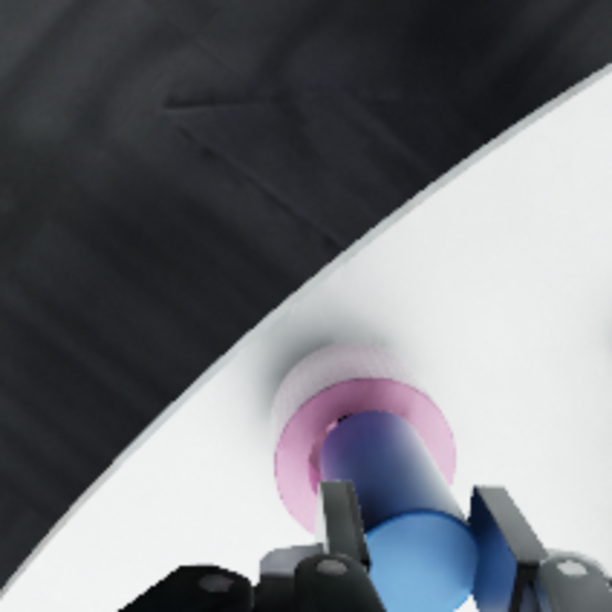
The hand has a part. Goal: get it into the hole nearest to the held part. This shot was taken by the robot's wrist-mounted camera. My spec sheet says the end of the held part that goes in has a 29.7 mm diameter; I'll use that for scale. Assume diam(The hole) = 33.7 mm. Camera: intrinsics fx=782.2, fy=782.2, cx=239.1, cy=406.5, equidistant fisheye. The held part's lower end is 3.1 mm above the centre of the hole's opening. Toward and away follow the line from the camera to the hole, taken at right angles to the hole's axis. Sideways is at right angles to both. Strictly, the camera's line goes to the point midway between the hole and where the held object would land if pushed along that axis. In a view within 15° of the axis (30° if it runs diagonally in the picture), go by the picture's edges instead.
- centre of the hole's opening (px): (366, 467)
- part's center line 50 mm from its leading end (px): (404, 546)
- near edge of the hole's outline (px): (348, 414)
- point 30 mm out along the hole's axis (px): (382, 513)
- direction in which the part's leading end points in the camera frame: [0.01, -0.33, 0.94]
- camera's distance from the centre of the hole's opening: 22.2 cm
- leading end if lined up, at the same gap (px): (368, 471)
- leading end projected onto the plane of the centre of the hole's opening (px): (370, 454)
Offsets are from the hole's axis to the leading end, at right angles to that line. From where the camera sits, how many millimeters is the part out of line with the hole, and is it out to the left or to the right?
2 mm, to the right
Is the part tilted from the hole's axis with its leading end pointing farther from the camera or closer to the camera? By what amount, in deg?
closer, 1.5°
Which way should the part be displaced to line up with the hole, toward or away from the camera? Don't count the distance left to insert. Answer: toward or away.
away
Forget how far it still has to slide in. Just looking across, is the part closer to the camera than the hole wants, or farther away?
closer
